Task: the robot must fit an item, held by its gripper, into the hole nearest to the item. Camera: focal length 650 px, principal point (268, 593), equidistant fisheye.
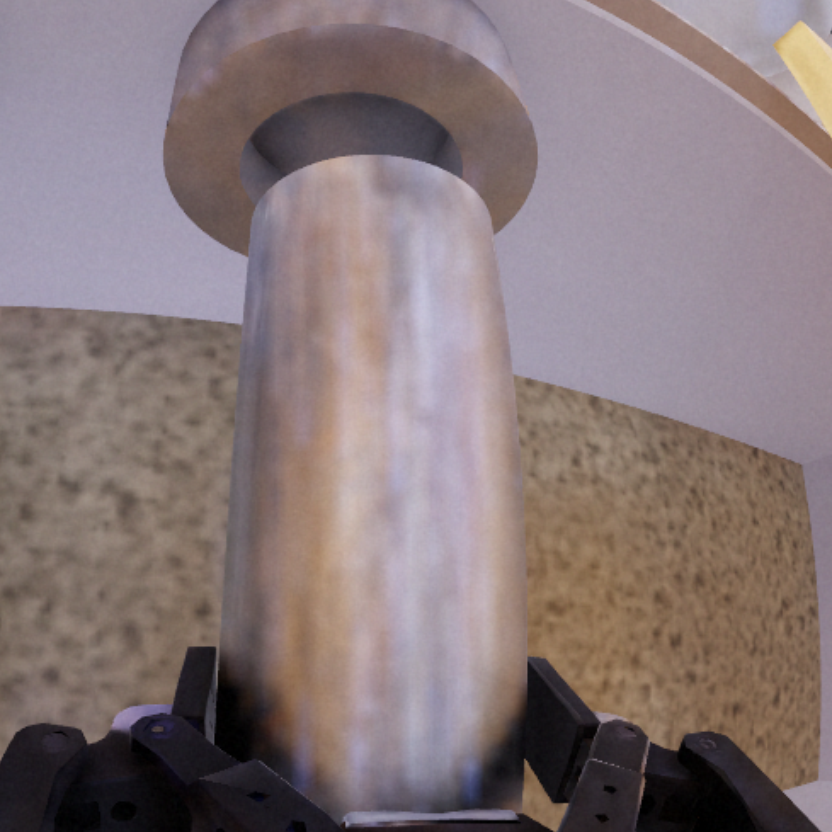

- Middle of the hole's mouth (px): (351, 174)
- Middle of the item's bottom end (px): (371, 230)
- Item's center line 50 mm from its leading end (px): (375, 381)
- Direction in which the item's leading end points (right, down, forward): [0.03, -1.00, 0.07]
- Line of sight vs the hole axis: 45°
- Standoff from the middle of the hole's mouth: 34 mm
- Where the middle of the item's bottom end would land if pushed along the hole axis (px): (366, 155)
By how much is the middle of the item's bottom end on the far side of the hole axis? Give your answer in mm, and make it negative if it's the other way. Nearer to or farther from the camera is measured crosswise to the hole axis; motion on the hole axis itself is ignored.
-9
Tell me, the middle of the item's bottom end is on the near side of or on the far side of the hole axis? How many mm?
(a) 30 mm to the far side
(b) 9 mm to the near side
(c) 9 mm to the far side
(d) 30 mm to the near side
b
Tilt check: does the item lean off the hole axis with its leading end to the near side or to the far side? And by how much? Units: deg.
Near side, 4°
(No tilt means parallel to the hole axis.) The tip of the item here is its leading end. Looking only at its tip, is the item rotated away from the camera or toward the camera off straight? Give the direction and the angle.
Toward the camera, 4°
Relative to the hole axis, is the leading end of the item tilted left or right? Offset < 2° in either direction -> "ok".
ok
